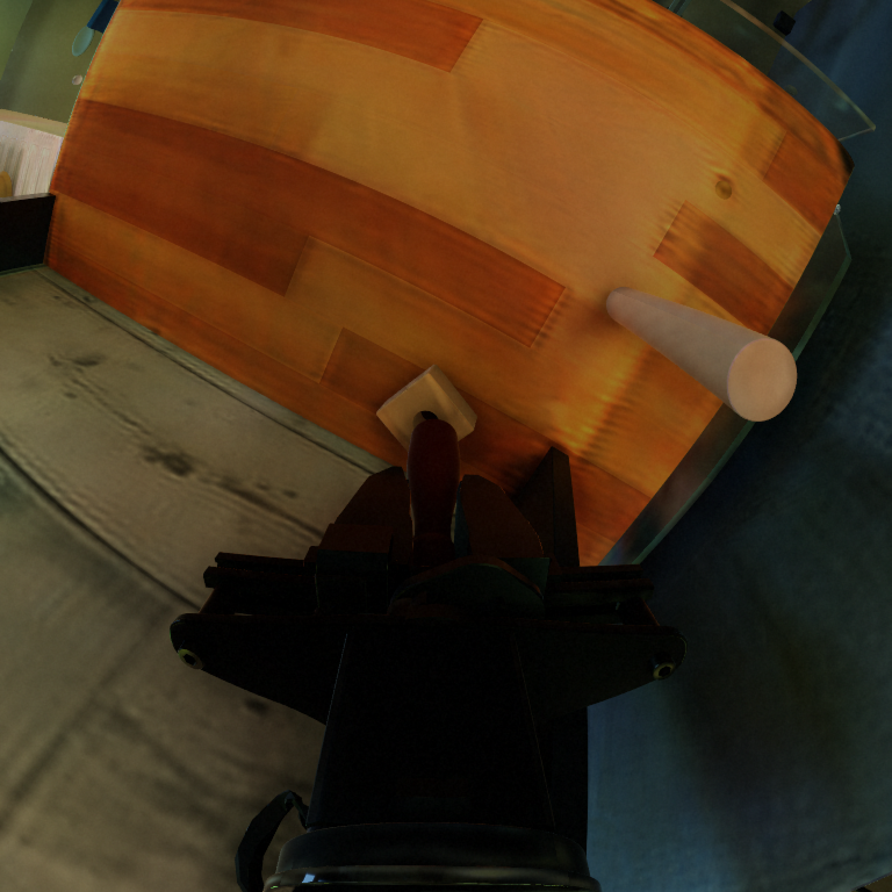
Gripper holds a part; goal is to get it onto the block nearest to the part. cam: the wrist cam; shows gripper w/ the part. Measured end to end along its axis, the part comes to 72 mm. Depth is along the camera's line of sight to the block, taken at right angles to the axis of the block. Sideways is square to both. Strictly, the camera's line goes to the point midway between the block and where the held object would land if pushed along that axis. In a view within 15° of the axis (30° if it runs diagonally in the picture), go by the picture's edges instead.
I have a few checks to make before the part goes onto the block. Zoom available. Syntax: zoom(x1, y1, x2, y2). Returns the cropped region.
zoom(330, 280, 600, 550)
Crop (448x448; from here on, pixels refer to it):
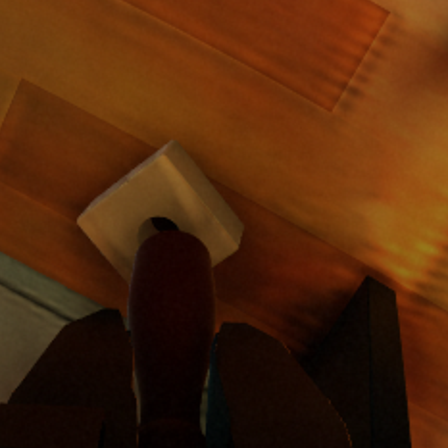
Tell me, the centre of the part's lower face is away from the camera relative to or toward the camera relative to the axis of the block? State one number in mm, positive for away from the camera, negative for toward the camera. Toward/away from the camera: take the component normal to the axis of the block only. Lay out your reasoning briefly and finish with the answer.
Leading end at (172, 261), block at (155, 235)
Gap along the axis ≈ 16.2 mm
Pushed straight on, it lands at (184, 236)
Its miss has a component of 12.1 px toward the camera
Scale that way ≈ 3.76 px/mm
Offset = 12.1 / 3.76 = 3.2 mm
Answer: -3.2
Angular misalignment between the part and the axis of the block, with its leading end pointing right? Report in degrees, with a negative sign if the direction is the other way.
-13
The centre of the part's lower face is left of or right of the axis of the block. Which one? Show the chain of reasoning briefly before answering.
Leading end at (172, 261), block at (155, 235)
Gap along the axis ≈ 16.2 mm
Pushed straight on, it lands at (184, 236)
Its miss has a component of 26.0 px right
Scale that way ≈ 4.08 px/mm
Offset = 26.0 / 4.08 = 6.4 mm
Answer: right
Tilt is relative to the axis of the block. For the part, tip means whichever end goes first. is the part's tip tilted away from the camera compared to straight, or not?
no
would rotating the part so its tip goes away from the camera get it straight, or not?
yes
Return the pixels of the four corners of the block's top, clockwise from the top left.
(73, 221), (163, 152), (240, 249), (149, 310)
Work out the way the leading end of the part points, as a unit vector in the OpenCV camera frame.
[-0.01, -0.59, 0.81]
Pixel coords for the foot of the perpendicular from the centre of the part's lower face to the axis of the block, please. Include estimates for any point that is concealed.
(141, 260)
